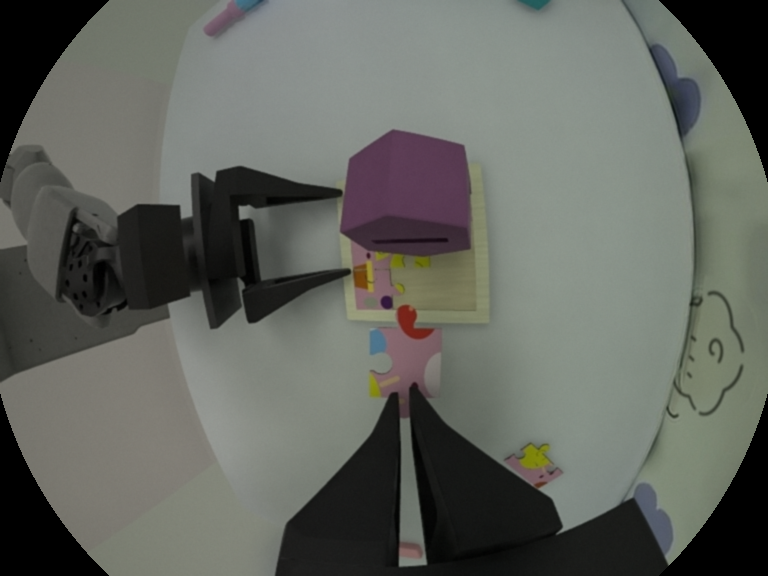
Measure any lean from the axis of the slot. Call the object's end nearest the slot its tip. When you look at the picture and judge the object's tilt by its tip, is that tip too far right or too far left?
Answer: The tip is too far left.
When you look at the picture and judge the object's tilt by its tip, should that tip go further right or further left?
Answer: The tip should go further right.
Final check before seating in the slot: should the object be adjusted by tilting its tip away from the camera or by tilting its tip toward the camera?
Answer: It should be adjusted by tilting its tip 3° away from the camera.
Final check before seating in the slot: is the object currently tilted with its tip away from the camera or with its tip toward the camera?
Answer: It is tilted with its tip 3° toward the camera.
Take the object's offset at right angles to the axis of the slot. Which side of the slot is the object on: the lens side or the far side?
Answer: the lens side
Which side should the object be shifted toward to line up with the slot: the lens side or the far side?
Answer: the far side
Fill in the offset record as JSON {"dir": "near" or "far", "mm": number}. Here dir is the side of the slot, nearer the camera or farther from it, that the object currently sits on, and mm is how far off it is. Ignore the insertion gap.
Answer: {"dir": "near", "mm": 3}
